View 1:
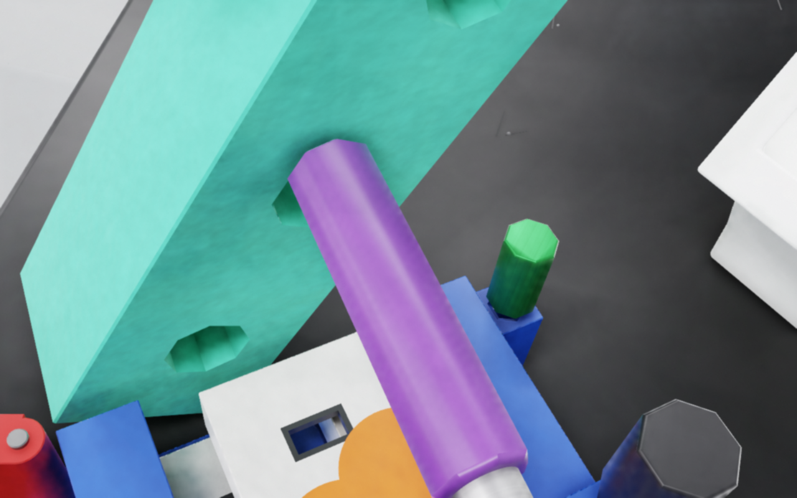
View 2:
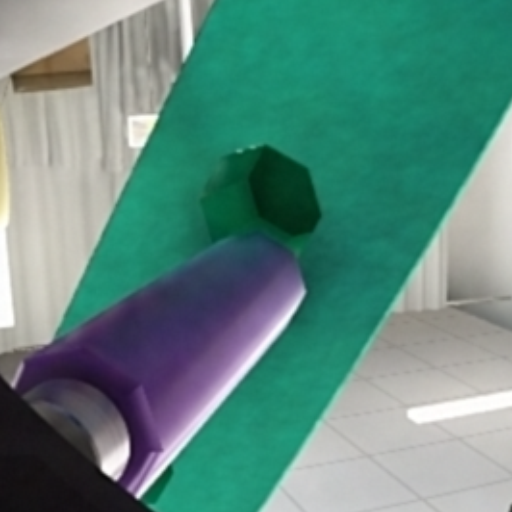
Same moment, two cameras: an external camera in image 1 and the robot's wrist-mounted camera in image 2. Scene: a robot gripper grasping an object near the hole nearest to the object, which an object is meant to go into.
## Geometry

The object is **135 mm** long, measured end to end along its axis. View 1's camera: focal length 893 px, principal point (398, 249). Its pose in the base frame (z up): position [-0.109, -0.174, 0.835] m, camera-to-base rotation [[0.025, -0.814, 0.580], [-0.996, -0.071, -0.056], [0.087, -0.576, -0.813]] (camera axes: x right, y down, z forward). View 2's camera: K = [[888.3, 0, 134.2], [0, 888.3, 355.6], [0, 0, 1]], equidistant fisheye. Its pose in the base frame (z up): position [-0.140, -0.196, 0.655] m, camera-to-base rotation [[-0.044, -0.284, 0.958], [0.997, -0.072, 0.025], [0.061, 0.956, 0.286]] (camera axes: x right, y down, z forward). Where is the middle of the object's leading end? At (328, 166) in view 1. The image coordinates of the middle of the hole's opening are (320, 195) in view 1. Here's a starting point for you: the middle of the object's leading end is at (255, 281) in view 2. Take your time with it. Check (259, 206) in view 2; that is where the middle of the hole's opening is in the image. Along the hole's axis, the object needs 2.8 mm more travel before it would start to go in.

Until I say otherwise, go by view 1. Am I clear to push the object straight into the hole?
No. Move the object 4.4 mm left and 12.6 mm farther from the camera. Then push it straight in.
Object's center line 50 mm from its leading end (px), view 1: (422, 359)
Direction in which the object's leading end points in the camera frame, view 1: [-0.39, -0.77, 0.51]
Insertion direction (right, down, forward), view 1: [-0.39, -0.77, 0.51]
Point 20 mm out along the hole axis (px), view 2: (229, 223)
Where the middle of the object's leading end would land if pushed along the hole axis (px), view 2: (258, 278)
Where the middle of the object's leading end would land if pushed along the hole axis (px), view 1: (323, 156)
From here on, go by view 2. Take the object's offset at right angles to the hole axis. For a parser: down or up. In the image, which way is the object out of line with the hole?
down
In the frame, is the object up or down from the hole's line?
It's down from the line in the frame.
